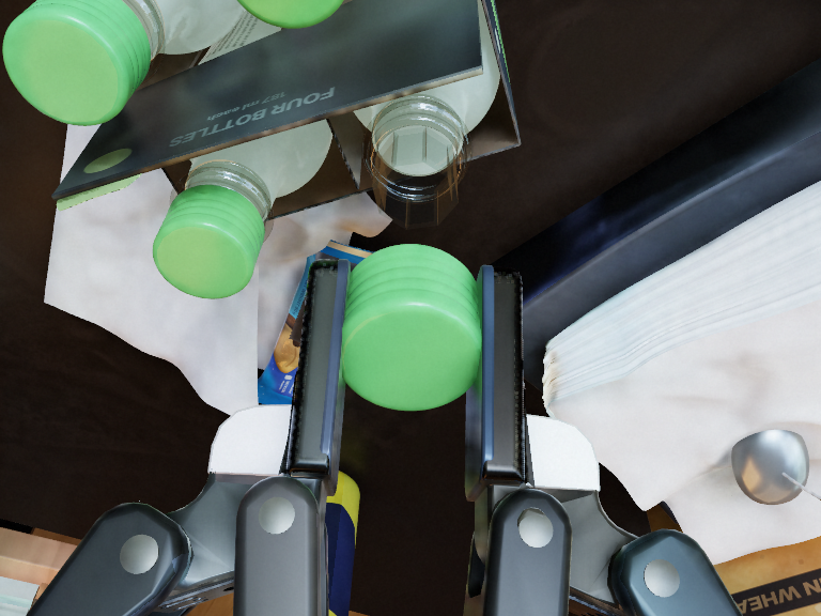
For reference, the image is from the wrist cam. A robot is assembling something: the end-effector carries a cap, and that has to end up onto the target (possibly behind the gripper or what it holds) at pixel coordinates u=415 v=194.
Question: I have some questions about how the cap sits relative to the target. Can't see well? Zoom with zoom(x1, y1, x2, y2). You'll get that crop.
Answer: zoom(230, 40, 610, 420)
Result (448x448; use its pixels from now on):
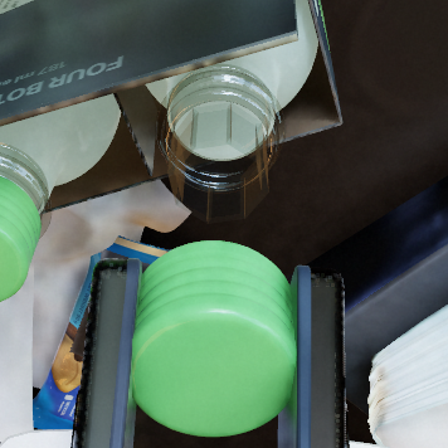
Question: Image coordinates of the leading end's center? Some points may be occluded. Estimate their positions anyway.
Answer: (213, 304)
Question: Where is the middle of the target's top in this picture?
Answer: (218, 182)
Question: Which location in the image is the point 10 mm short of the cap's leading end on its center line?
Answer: (212, 345)
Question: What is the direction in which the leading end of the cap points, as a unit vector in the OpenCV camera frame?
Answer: [0.01, -0.62, 0.78]
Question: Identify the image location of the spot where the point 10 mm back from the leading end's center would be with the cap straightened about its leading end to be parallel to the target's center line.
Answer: (211, 348)
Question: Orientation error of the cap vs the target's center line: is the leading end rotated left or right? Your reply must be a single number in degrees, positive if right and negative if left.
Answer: -0.8
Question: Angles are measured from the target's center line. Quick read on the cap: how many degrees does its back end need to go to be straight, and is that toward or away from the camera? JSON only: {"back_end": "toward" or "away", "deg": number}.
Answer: {"back_end": "away", "deg": 3.5}
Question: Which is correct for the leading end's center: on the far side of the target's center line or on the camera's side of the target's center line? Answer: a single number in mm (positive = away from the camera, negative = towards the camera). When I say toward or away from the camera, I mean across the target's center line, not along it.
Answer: -4.5
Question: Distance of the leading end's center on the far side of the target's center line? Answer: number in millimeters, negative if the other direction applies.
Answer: -4.5
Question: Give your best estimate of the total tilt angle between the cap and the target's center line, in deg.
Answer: 3.5
